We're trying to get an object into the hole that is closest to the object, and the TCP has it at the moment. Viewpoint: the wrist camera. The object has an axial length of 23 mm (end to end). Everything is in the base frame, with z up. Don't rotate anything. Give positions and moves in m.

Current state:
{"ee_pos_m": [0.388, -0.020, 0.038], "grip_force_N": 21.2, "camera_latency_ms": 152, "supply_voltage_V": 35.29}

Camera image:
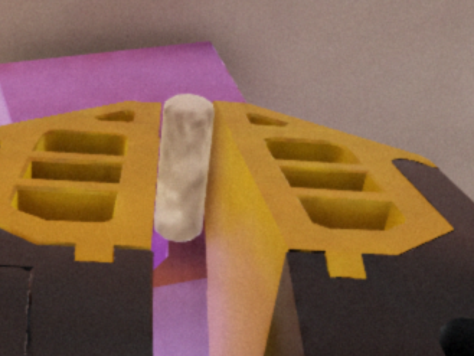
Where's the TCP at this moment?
[0.388, -0.020, 0.038]
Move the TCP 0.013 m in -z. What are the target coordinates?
[0.388, -0.020, 0.025]
